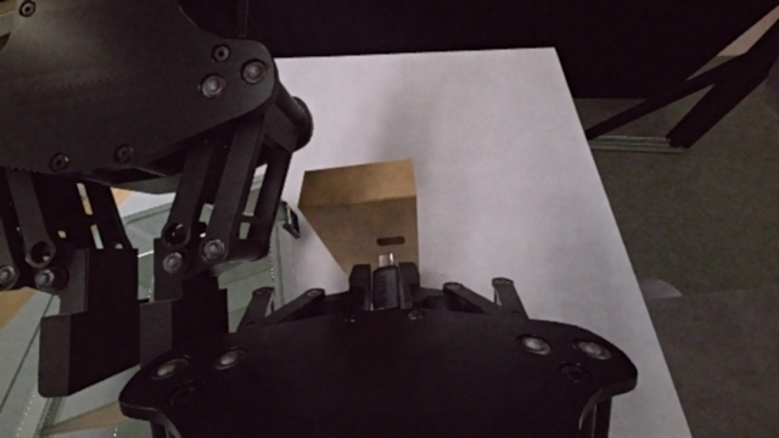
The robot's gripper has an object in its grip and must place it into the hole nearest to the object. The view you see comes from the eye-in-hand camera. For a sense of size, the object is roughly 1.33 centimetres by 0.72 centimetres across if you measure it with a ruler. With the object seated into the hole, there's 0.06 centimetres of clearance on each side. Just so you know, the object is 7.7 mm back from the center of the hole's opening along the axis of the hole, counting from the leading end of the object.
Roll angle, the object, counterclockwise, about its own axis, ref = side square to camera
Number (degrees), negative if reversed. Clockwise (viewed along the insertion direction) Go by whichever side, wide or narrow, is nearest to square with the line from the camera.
+25
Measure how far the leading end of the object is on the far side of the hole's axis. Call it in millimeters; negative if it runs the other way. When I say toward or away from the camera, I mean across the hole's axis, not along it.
-0.6
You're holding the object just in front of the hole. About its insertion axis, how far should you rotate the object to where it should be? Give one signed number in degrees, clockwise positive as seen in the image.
+19°
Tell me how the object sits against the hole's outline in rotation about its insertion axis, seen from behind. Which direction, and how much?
Counterclockwise, 19 degrees
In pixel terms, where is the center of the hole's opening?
(390, 241)
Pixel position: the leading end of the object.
(385, 254)
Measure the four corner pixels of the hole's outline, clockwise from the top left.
(375, 238), (404, 235), (405, 244), (377, 246)
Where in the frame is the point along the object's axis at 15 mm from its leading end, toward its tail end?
(387, 284)
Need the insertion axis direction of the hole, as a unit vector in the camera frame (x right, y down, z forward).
[-0.04, -0.83, 0.56]
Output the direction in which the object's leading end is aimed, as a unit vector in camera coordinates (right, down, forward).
[-0.04, -0.83, 0.56]
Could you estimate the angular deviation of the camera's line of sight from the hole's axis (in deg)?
61
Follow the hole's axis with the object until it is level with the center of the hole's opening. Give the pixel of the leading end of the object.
(385, 241)
